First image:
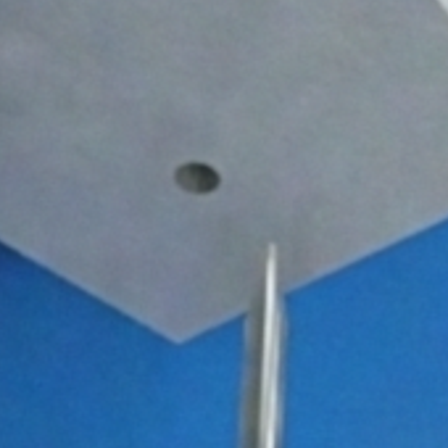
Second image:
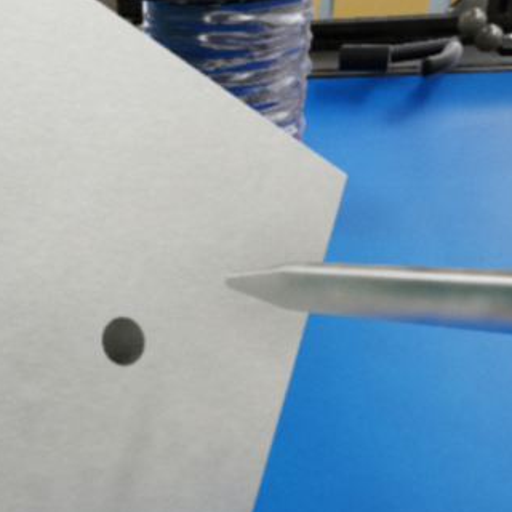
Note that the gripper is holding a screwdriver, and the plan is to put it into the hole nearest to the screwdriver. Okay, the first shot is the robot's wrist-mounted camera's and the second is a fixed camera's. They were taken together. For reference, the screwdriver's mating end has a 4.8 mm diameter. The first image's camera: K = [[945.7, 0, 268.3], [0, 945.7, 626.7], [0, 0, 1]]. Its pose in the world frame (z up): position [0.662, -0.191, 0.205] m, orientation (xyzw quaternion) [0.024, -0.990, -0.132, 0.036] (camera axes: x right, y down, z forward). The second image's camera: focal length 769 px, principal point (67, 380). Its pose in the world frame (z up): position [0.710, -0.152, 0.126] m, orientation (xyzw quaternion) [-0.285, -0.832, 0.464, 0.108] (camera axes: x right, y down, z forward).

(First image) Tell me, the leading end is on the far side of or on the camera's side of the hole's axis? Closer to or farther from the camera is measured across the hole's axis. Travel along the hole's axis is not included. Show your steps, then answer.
The first image: leading end at (270, 246), hole at (197, 178)
The second image: leading end at (230, 281), hole at (123, 341)
Let g be the gap along the axis, d the offset away from the first image's camera, and s the offset to the right in the first image
s ≈ 9.0 mm
In the first image it looks 6.2 mm out along the axis: 0.78 g + 0.63 d - 0.03 s = 6.2
In the second image it looks -4.5 mm across the axis (down is positive): 0.97 d - 0.23 s = -4.5
Solving: g = 10.3 mm, d = -2.5 mm
So: Camera's side

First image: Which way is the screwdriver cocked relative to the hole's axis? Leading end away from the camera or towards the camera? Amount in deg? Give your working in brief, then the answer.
If it were straight, the screwdriver would be seen about 54° from end-on
It's seen about 66° from end-on
Its rear end leans 66 - 54 = 12° away from the camera, so its leading end points towards the camera
So: Towards, 12 deg
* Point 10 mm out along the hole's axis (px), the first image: (192, 251)
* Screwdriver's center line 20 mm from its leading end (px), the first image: (260, 417)
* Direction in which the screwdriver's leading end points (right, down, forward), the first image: [0.06, -1.00, 0.03]
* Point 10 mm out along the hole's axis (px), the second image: (173, 333)
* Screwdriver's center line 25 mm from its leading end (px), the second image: (445, 296)
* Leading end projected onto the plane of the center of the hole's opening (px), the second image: (175, 294)
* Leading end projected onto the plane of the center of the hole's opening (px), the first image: (273, 170)
